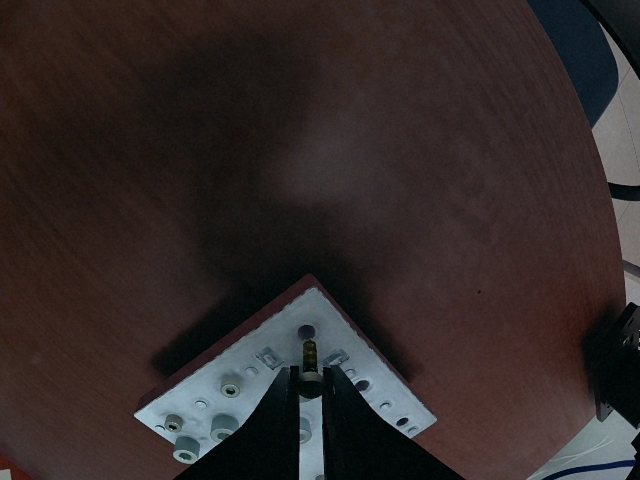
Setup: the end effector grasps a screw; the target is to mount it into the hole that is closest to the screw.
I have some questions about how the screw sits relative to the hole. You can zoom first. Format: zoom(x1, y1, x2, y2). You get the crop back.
zoom(270, 310, 390, 430)
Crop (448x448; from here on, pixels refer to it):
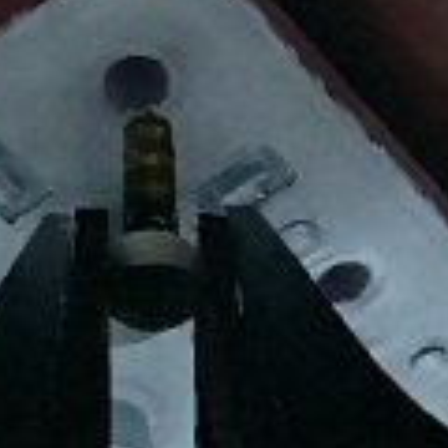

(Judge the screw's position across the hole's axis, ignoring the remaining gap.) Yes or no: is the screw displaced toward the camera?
No

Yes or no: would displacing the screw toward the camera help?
Yes

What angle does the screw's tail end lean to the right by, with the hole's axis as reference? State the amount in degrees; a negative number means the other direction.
-6

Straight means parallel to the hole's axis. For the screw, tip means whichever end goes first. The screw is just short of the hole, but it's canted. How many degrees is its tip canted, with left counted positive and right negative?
-6°
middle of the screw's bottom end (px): [147, 124]
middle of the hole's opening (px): [135, 84]
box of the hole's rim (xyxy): [102, 57, 168, 111]
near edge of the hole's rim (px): [129, 57]
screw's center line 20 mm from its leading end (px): [151, 262]
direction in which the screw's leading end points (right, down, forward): [-0.05, -0.30, 0.95]
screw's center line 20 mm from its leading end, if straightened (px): [177, 258]
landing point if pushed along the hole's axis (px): [143, 106]
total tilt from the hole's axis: 6°
